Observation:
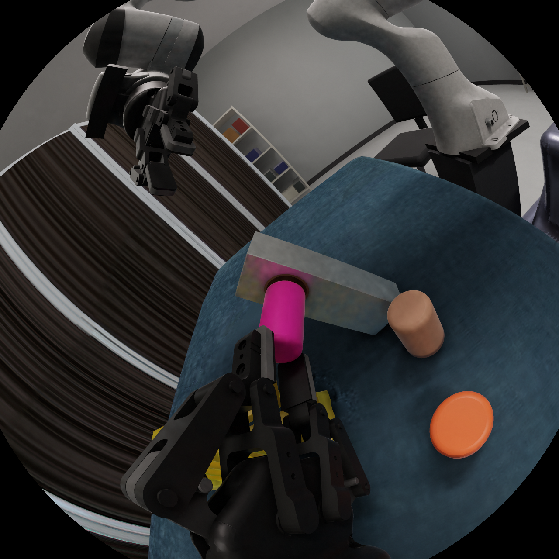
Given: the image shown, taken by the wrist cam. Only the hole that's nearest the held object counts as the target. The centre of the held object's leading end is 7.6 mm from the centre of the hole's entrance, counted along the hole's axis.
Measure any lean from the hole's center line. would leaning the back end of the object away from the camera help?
yes
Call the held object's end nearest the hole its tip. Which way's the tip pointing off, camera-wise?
Away from the camera.
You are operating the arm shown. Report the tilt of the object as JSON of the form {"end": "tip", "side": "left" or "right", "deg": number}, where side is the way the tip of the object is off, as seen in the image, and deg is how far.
{"end": "tip", "side": "left", "deg": 2}
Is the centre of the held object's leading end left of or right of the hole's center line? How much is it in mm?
1 mm left
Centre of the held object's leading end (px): (285, 296)
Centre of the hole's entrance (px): (286, 291)
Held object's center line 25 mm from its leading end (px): (283, 319)
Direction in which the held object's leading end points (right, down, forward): [0.06, -0.60, 0.80]
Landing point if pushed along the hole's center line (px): (285, 289)
